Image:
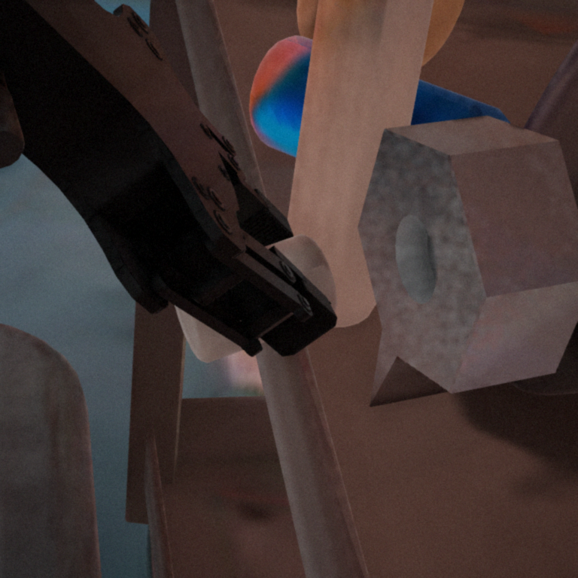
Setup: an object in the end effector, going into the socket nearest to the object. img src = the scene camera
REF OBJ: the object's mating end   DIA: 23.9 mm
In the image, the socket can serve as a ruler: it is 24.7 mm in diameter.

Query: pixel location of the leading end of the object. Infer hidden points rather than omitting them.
(319, 274)
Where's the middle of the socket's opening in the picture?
(415, 259)
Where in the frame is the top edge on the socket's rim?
(408, 214)
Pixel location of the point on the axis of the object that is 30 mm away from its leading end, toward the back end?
(217, 310)
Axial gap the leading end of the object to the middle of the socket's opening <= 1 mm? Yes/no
No
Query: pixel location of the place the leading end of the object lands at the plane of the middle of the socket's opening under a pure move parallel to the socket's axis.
(416, 258)
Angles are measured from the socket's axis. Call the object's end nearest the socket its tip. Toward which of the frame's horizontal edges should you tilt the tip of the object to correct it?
Toward the bottom edge
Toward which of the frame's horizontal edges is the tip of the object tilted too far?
Toward the top edge
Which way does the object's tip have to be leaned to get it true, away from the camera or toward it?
Away
